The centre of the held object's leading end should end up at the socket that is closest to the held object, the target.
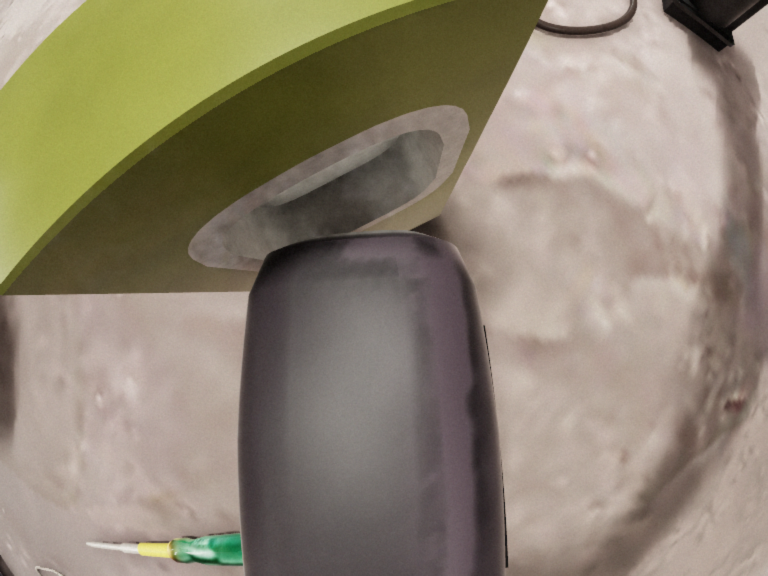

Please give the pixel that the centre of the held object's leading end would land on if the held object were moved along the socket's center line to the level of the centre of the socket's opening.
(343, 209)
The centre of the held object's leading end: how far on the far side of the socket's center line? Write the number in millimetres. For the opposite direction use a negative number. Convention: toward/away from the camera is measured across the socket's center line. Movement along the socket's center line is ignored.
0.0
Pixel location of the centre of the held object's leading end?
(369, 260)
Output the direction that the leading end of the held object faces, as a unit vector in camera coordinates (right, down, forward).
[-0.04, -0.98, 0.22]
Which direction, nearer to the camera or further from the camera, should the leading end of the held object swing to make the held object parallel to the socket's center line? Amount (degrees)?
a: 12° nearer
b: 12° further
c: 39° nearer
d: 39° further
a
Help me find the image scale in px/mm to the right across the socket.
4.7
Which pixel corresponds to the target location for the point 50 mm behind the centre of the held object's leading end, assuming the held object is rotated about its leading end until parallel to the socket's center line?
(468, 459)
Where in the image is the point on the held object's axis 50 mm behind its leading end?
(377, 499)
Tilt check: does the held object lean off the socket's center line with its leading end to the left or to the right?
right
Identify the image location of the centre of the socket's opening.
(344, 209)
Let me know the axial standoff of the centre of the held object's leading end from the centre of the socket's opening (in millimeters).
12.5 mm
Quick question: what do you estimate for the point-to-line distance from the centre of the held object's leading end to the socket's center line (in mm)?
0.1 mm
